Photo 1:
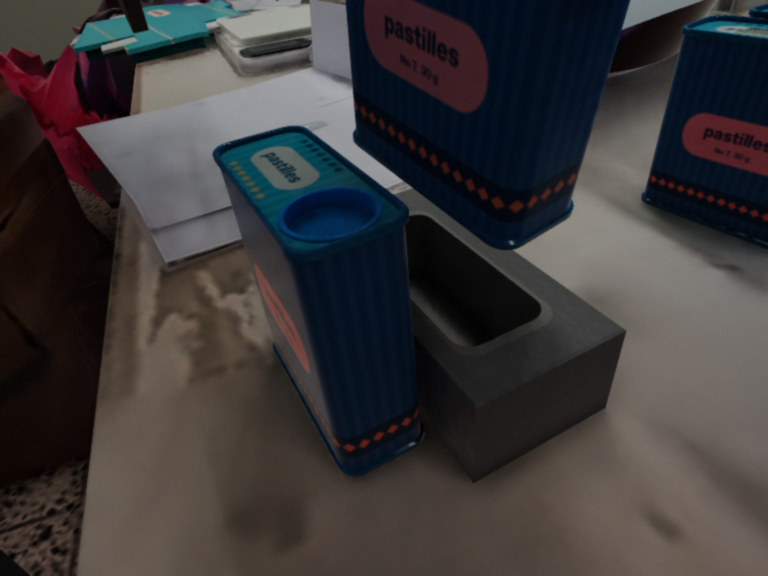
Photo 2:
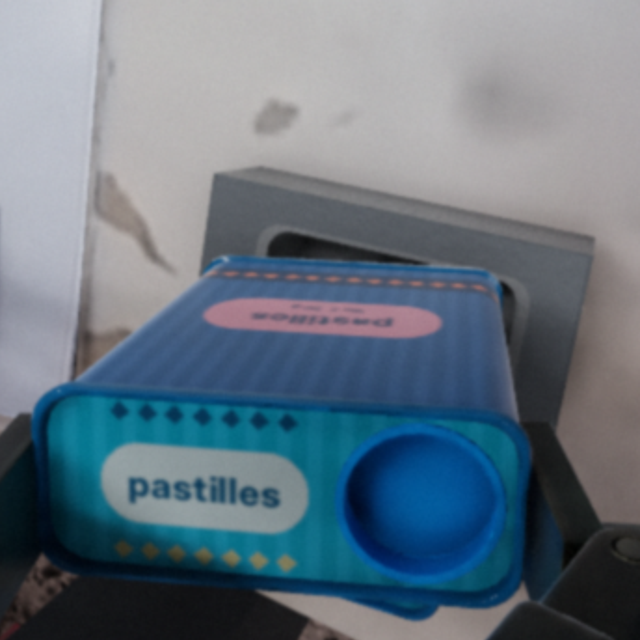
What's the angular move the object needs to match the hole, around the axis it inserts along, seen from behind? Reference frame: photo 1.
8 degrees clockwise
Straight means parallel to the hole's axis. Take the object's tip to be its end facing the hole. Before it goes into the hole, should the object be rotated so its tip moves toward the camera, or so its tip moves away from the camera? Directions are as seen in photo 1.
It should be rotated so its tip moves toward the camera.
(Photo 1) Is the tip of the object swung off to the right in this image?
No.
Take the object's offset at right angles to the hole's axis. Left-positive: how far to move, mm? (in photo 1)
5.7 mm
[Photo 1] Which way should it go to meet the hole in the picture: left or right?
Left
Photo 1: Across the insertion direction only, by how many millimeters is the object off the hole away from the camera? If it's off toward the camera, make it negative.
+2.7 mm
